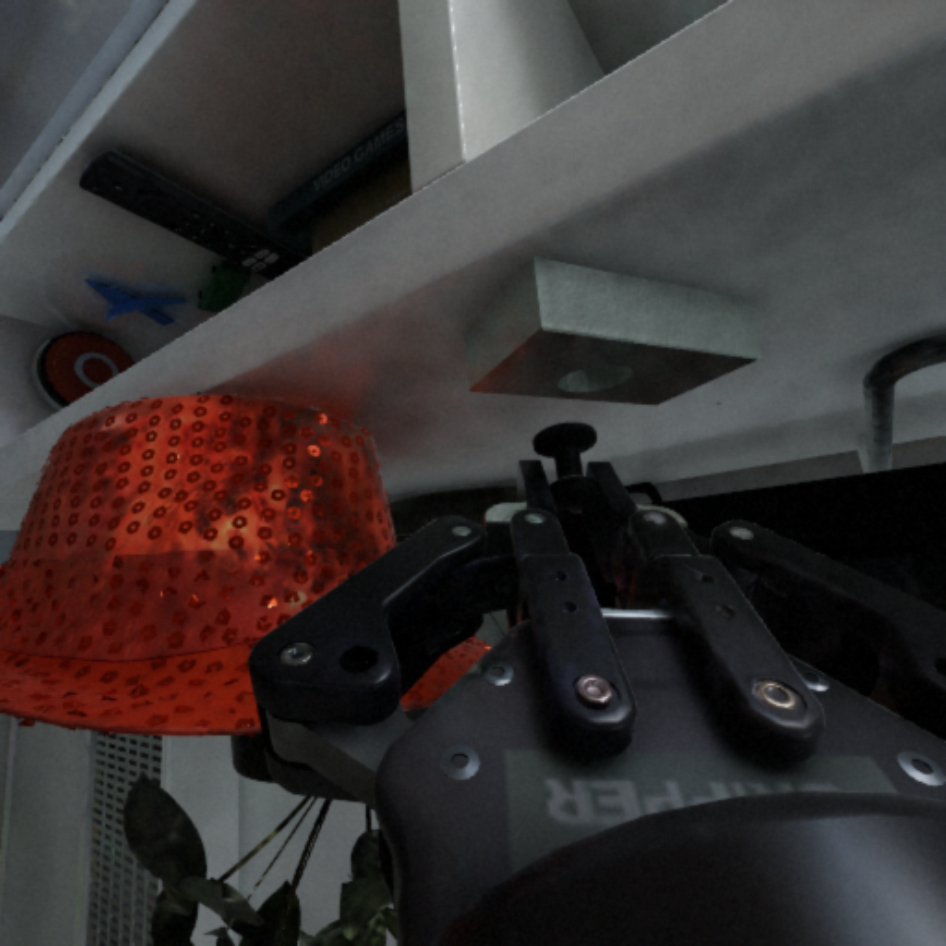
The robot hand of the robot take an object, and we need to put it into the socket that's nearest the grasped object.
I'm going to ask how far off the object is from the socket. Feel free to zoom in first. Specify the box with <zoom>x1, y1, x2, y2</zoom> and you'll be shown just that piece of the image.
<zoom>380, 320, 640, 580</zoom>
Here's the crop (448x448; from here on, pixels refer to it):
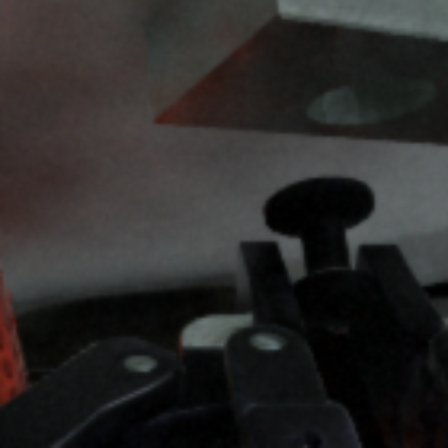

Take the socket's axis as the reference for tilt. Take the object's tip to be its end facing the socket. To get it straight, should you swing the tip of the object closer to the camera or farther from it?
closer

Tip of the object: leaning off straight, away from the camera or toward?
Away

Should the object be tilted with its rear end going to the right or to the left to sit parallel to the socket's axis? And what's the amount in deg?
Left, 2°

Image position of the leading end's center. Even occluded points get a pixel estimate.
(317, 200)

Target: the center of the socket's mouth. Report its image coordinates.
(370, 103)

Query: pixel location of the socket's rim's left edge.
(306, 113)

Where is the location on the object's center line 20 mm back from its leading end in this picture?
(334, 302)

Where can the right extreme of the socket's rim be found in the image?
(437, 92)

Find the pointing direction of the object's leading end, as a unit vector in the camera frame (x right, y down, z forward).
[-0.08, -0.92, 0.39]

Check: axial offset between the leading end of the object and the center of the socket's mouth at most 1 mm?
No

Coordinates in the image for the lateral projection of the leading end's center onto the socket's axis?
(383, 194)

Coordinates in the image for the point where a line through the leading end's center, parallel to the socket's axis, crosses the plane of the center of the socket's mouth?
(306, 109)
